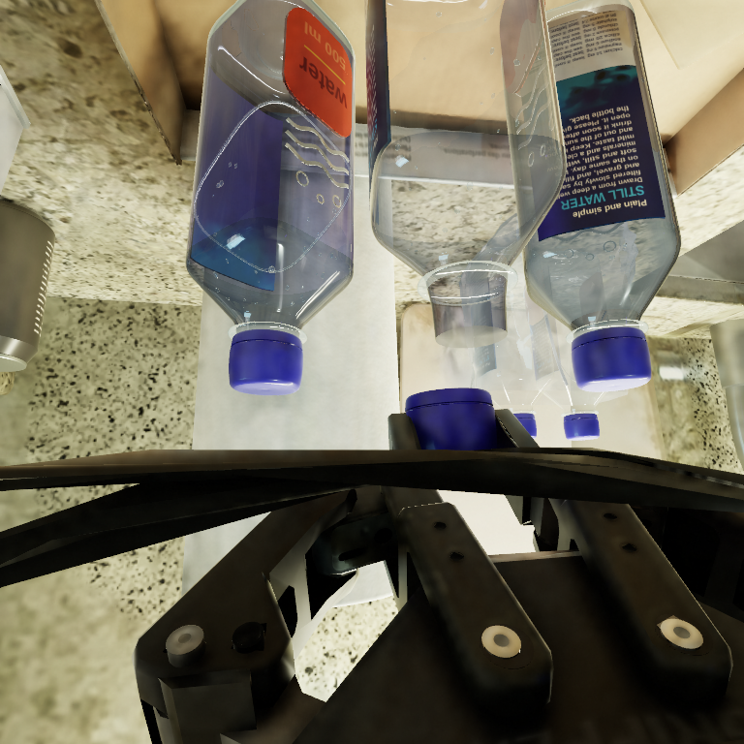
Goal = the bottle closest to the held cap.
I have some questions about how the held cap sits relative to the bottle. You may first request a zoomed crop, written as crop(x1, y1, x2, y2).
crop(350, 290, 540, 480)
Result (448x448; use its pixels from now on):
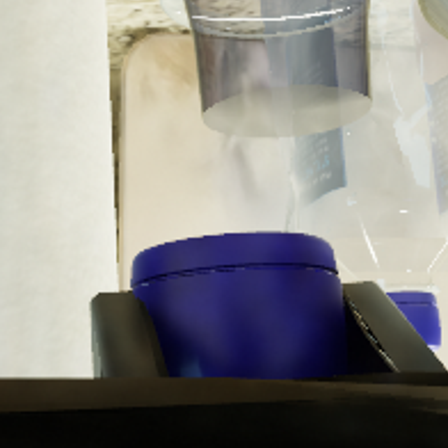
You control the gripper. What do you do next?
Shift the held cap 9.1 mm to the right and 12.1 mm nearer to the camera. Then guide it straight on.
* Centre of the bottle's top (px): (285, 114)
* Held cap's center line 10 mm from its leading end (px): (236, 319)
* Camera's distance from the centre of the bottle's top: 16.1 cm
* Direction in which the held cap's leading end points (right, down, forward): [-0.05, -0.97, 0.24]
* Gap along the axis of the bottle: 16.5 mm
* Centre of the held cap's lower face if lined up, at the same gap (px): (294, 230)
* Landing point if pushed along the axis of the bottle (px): (223, 143)
